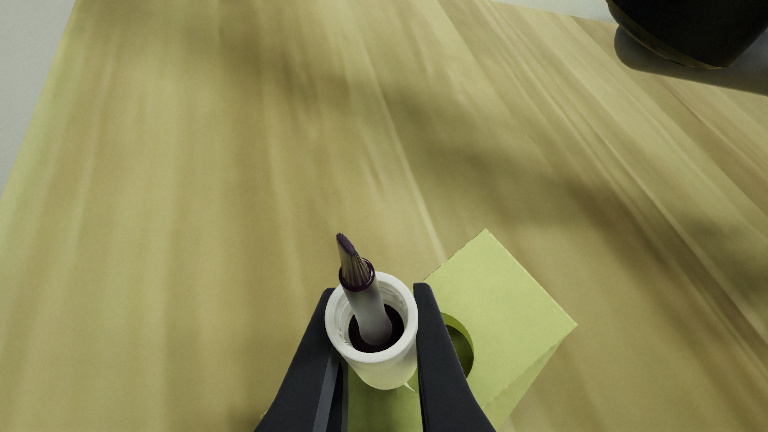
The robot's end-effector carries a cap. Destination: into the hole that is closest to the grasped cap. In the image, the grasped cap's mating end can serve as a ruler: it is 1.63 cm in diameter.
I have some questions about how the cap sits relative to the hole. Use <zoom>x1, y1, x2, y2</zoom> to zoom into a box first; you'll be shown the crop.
<zoom>230, 122, 540, 432</zoom>
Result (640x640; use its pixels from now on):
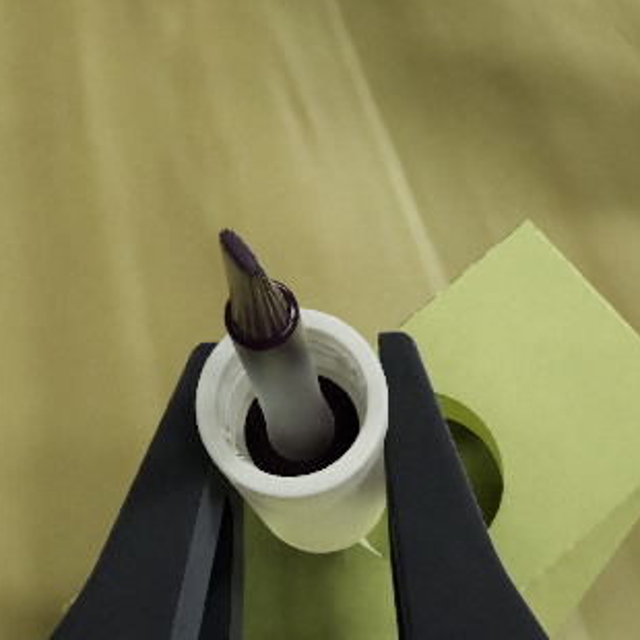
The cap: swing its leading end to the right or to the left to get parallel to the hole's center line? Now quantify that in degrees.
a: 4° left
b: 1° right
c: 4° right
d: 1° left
c
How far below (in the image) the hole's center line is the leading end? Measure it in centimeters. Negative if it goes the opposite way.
0.1
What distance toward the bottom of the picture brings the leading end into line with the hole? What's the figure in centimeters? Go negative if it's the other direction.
-0.1
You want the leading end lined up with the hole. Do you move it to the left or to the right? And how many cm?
Right, 1.1 cm
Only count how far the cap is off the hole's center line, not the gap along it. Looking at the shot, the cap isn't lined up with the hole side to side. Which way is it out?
Left
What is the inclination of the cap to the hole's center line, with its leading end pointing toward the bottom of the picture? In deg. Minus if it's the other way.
4
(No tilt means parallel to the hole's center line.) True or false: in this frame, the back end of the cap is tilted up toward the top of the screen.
True
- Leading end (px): x=321, y=483
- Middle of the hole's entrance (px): x=417, y=476
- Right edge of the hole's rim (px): x=503, y=474
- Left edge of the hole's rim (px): x=331, y=477
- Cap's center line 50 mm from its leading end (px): x=280, y=371
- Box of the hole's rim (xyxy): [332, 390, 503, 564]
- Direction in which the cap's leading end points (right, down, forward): [0.07, 0.39, 0.92]
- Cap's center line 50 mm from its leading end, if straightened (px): x=237, y=419
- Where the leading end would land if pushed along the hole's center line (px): x=324, y=486
